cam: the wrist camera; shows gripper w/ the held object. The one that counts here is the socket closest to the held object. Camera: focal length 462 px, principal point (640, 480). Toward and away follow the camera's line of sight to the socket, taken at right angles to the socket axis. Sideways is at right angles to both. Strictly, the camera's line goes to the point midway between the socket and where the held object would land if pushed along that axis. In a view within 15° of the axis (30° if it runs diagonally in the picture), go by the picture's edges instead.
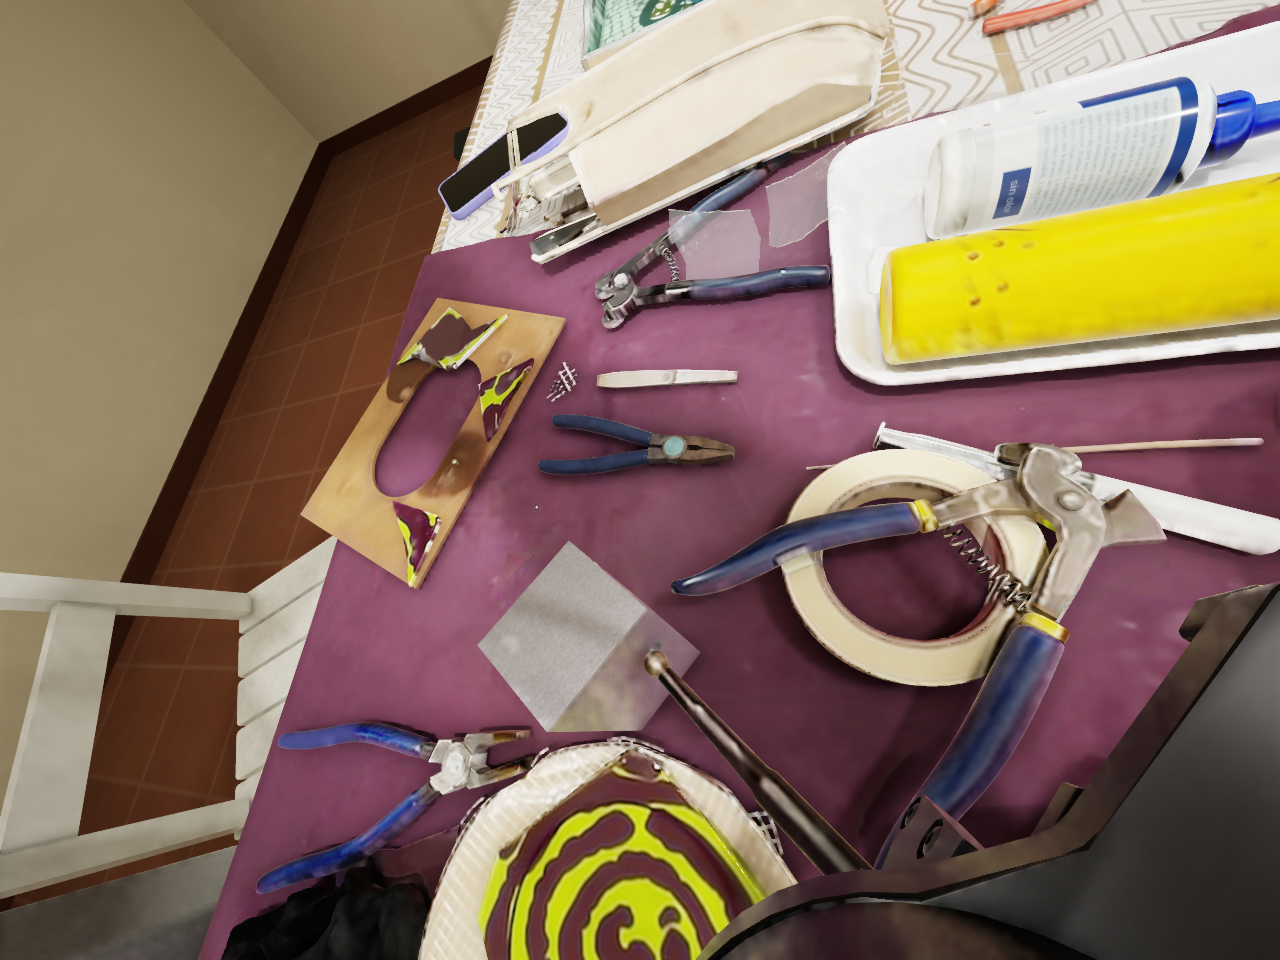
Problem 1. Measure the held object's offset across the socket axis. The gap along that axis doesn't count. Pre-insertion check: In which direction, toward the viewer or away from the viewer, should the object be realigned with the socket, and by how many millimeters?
Away from the viewer, 10.1 mm
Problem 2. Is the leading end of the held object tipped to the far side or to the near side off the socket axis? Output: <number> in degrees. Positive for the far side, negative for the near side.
12
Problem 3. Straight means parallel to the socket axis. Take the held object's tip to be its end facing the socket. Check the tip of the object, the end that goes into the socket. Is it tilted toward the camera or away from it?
Away from it
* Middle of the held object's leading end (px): (648, 655)
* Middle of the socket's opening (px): (653, 651)
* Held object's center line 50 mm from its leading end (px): (747, 760)
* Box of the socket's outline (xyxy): [643, 640, 662, 663]
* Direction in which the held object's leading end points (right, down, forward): [-0.61, -0.41, 0.68]
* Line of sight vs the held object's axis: 61 degrees
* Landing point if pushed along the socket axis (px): (644, 651)
